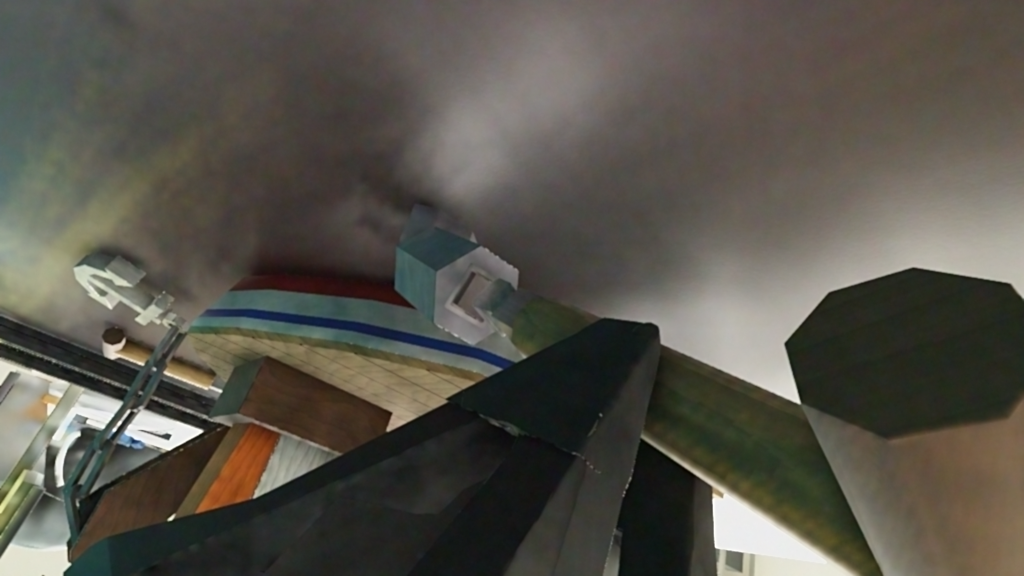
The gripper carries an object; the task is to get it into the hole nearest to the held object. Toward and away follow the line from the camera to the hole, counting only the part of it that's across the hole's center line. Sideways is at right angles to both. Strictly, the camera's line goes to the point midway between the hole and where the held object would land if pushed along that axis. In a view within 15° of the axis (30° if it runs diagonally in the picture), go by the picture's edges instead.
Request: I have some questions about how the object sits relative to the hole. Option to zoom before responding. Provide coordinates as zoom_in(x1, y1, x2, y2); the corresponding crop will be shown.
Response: zoom_in(370, 240, 540, 410)
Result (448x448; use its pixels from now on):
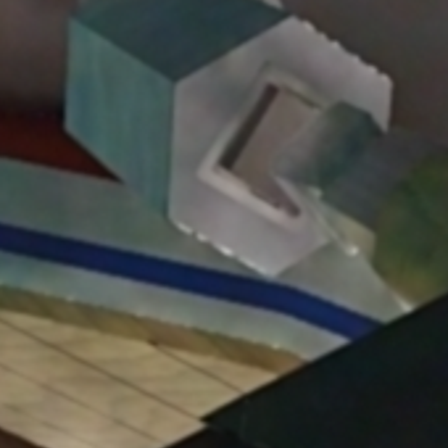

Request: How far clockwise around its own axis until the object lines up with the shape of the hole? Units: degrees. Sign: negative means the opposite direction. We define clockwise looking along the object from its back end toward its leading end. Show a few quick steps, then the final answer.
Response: Across its leading end, its midline runs from (285, 189) to (346, 131)
Matched to the hole, that would run from (294, 197) to (338, 123)
So it's rolled about 18° clockwise
Final answer: -18

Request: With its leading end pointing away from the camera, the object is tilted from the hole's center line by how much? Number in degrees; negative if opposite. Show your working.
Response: Leading end at (316, 160)
20 mm back along its center line: (412, 213)
If it were straight, that would be at (407, 216)
The difference has a component of 2.9 px away from the camera
At about 9.65 px/mm, that's 2.9 / 9.65 = 0.3 mm
Its back end leans asin(0.3 / 20) = 1° that way, so its leading end points toward the camera
Final answer: -1

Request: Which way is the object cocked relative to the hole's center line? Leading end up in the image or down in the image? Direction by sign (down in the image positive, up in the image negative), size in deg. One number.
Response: +1

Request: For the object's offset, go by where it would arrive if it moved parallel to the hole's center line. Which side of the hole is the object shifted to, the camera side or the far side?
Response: The far side, 2.5 mm.

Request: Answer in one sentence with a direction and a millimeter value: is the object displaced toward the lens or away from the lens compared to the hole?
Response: It is displaced 2.5 mm away from the lens.
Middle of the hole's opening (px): (282, 148)
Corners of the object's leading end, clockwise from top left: (261, 159), (323, 101), (369, 161), (309, 218)
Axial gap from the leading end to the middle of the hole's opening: 2.9 mm
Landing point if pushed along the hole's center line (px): (305, 153)
